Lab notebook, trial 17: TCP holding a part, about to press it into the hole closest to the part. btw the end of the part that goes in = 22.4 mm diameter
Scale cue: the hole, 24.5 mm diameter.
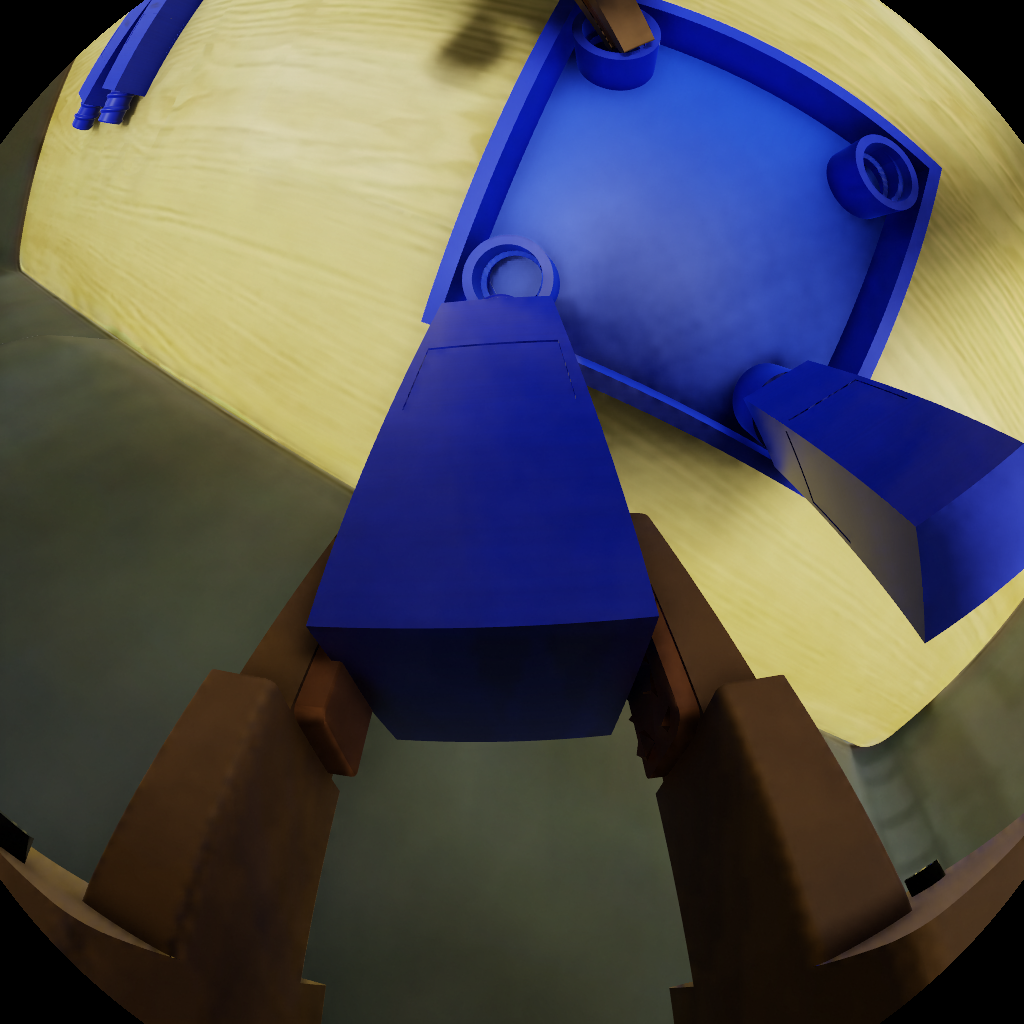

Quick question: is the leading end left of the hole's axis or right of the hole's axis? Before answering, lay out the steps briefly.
Leading end at x=500, y=322, hole at x=506, y=278
Gap along the axis ≈ 5.2 mm
Pushed straight in, it lands at x=503, y=321
Its miss has a component of 3.1 px left
Scale that way ≈ 2.89 px/mm
Offset = 3.1 / 2.89 = 1.1 mm
Final answer: Left
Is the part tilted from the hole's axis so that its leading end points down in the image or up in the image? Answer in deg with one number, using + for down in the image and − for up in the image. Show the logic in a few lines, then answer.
Leading end at x=500, y=322
50 mm back along its center line: x=498, y=385
If it were straight, that would be at x=452, y=325
The difference has a component of 61.0 px down in the image
At about 4.32 px/mm, that's 61.0 / 4.32 = 14.1 mm
Its back end leans asin(14.1 / 50) = 16° that way, so its leading end points up in the image
Final answer: -16
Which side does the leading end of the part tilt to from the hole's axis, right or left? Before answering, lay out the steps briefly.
Leading end at x=500, y=322
50 mm back along its center line: x=498, y=385
If it were straight, that would be at x=452, y=325
The difference has a component of 41.6 px right
At about 4.27 px/mm, that's 41.6 / 4.27 = 9.7 mm
Its back end leans asin(9.7 / 50) = 11° that way, so its leading end points left
Final answer: Left
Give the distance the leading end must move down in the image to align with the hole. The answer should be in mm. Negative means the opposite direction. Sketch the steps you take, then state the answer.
Leading end at x=500, y=322, hole at x=506, y=278
Gap along the axis ≈ 5.2 mm
Pushed straight in, it lands at x=503, y=321
Its miss has a component of 43.4 px down in the image
Scale that way ≈ 2.83 px/mm
Offset = 43.4 / 2.83 = 15.3 mm
Final answer: -15.3
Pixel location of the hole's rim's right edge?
x=543, y=278
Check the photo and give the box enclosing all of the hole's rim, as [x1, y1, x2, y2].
[471, 244, 542, 313]
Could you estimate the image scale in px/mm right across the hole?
2.9
